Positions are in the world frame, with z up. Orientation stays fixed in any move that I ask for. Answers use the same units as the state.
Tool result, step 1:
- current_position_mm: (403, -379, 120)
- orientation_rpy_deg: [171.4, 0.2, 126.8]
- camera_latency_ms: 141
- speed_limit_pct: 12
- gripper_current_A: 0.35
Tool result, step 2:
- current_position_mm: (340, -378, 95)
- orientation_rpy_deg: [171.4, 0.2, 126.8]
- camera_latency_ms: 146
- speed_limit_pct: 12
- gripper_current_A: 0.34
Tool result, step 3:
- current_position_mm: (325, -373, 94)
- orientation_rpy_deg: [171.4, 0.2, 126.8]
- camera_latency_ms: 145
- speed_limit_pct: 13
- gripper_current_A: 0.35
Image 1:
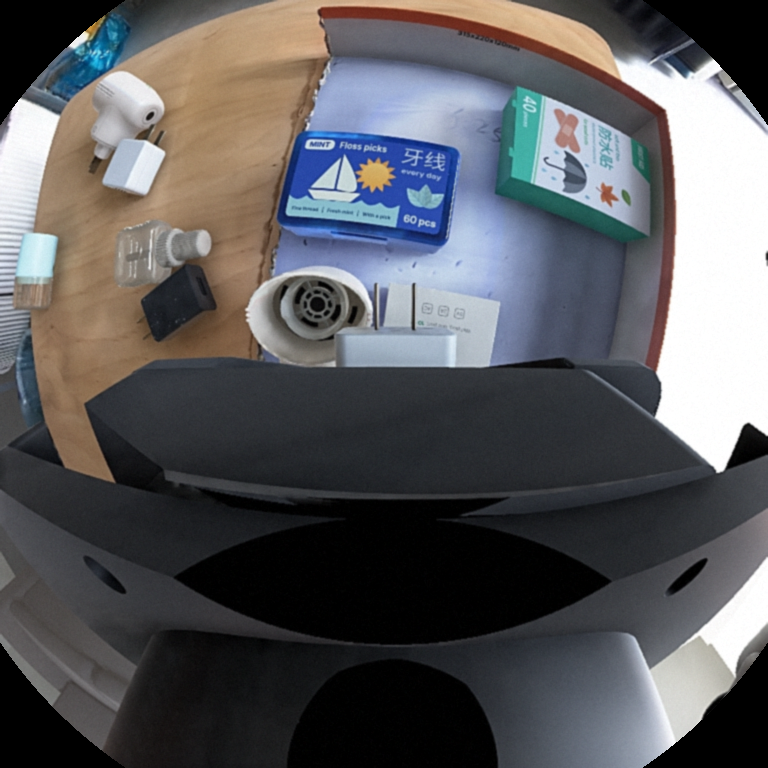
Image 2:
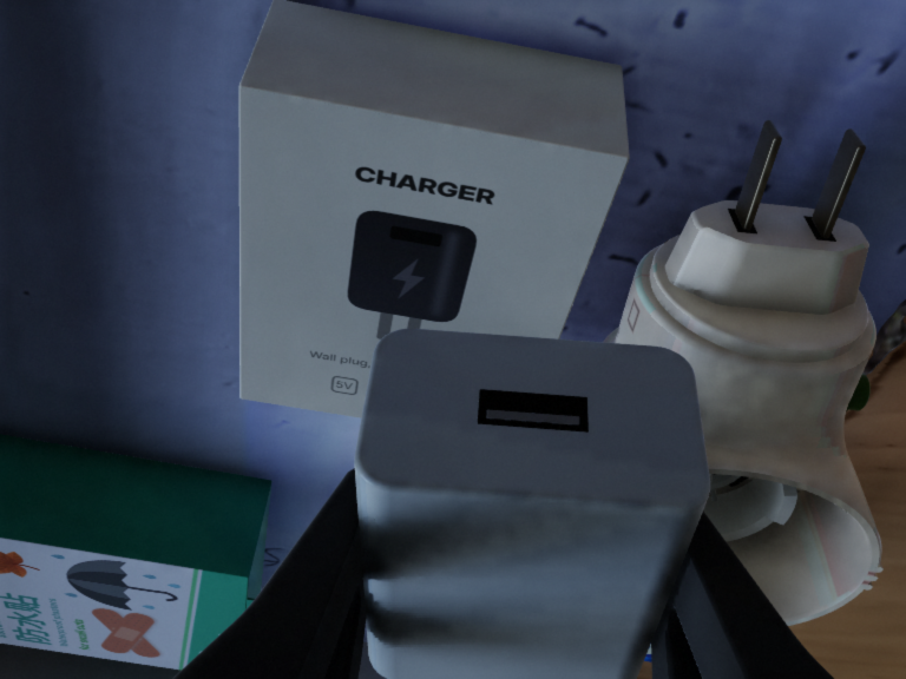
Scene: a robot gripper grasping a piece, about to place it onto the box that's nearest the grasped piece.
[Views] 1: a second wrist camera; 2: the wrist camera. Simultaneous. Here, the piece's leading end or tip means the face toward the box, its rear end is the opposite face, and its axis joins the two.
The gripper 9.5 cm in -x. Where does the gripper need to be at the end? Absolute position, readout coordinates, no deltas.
(230, -373, 94)

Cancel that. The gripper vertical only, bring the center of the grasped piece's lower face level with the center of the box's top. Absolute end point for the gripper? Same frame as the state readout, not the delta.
(325, -373, 62)

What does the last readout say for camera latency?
145 ms
